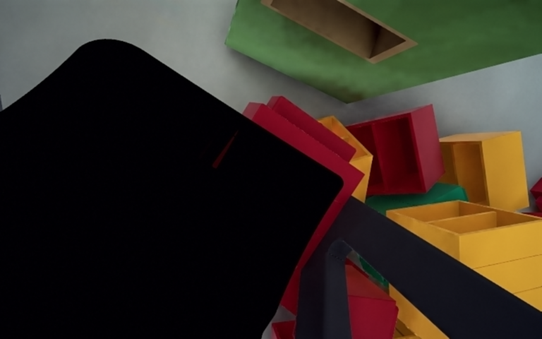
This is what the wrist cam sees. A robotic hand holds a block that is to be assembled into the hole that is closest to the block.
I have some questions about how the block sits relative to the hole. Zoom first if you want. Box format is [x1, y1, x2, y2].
[220, 0, 490, 270]
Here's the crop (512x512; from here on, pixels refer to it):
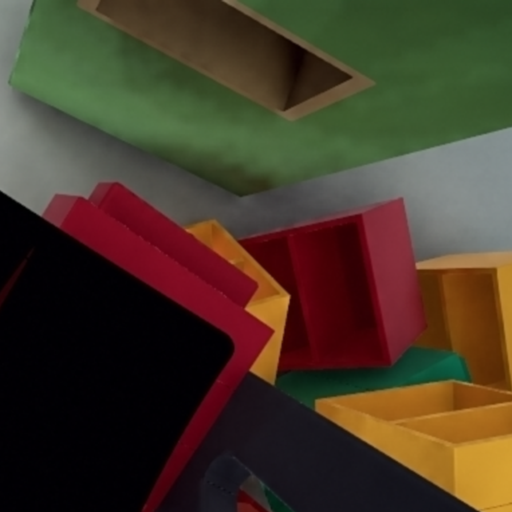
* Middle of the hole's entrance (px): [218, 42]
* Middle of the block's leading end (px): [181, 232]
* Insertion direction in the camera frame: [0.36, -0.93, 0.01]
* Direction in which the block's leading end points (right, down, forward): [0.54, -0.84, -0.06]
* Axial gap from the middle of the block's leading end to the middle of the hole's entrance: 25.8 mm
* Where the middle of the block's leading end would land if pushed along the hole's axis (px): [248, 54]
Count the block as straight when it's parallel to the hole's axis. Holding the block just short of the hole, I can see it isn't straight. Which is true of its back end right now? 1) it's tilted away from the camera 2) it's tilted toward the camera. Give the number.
1
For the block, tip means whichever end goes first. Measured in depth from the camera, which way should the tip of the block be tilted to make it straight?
Away from the camera
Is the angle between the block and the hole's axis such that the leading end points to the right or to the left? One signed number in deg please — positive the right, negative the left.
12
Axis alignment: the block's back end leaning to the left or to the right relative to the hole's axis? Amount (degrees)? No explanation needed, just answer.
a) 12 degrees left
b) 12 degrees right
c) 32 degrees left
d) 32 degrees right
a
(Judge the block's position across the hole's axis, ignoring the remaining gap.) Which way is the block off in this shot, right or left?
It's off to the right.
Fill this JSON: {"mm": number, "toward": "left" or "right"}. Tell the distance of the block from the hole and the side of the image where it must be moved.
{"mm": 4.4, "toward": "left"}
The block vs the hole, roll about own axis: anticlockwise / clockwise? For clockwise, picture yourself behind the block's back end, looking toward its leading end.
Clockwise
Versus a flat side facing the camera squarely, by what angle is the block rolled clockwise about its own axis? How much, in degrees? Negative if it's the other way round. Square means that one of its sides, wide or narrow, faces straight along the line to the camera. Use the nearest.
22
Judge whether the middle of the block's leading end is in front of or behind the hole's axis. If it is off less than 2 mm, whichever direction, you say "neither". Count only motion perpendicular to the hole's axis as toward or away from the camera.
neither
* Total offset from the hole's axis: 4.5 mm
